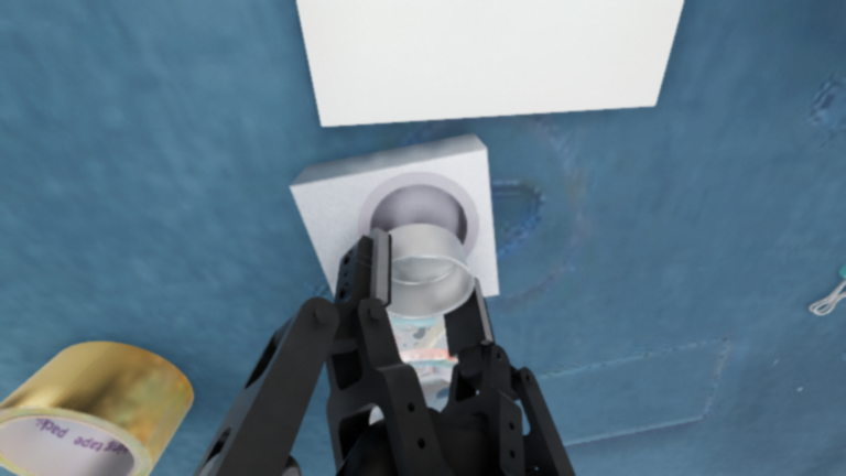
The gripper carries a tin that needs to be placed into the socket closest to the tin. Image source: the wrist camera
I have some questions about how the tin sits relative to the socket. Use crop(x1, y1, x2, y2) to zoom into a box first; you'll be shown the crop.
crop(330, 140, 550, 360)
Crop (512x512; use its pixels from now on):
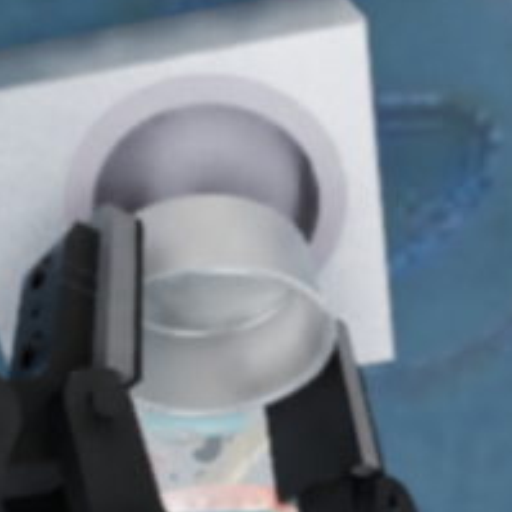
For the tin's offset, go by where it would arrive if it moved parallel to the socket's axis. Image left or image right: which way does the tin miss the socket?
Image left
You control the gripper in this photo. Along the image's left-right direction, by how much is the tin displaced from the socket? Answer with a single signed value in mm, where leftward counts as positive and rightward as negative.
+2.1 mm
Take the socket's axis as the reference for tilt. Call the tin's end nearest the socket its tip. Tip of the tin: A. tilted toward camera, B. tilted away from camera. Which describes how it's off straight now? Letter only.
A
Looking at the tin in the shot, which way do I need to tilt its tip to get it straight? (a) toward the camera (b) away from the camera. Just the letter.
b
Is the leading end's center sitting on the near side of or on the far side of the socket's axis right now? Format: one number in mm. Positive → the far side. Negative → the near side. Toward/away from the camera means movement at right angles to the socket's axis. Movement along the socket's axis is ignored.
10.5
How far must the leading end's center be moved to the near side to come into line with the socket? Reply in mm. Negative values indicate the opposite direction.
10.5
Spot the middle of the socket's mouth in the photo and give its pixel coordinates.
(206, 210)
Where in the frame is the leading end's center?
(201, 269)
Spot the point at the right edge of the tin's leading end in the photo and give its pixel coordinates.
(309, 259)
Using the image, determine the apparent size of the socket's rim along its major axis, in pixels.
228
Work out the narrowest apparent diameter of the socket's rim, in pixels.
200
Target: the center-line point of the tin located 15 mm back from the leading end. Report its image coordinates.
(206, 325)
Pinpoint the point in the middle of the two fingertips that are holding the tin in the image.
(207, 303)
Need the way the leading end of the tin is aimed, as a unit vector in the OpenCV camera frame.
[-0.08, -0.72, 0.69]
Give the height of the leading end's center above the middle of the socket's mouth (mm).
7.2
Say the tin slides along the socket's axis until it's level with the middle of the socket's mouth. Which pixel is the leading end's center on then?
(200, 252)
